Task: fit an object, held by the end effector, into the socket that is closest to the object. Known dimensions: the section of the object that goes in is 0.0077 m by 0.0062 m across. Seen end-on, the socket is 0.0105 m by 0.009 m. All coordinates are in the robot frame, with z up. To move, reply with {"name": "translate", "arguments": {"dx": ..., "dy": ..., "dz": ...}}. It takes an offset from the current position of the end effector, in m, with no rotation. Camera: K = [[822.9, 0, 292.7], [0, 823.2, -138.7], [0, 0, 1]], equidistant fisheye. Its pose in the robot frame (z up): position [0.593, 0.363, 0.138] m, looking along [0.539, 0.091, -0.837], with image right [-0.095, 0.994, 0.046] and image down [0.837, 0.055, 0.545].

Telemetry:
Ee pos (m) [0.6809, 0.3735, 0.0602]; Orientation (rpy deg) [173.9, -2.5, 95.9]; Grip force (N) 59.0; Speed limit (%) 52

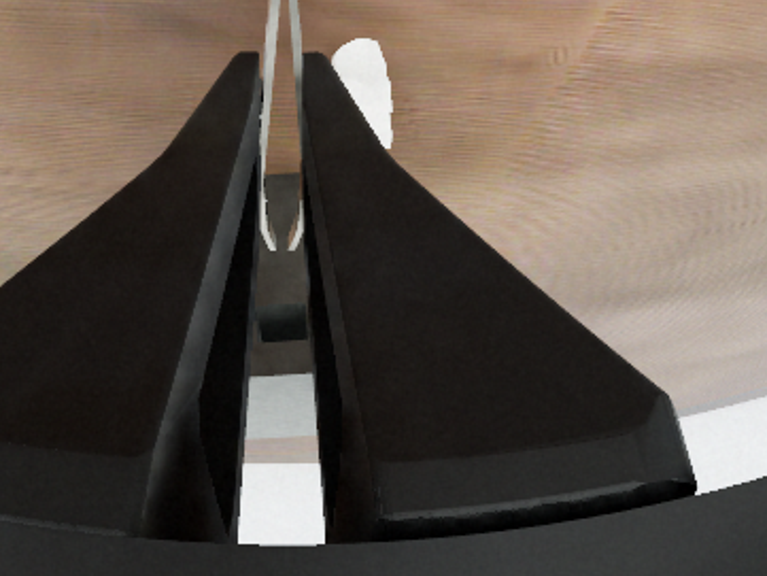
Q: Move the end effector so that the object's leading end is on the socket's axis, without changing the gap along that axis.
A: {"name": "translate", "arguments": {"dx": 0.0003, "dy": -0.0021, "dz": -0.0017}}

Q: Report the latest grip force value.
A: 59.0 N
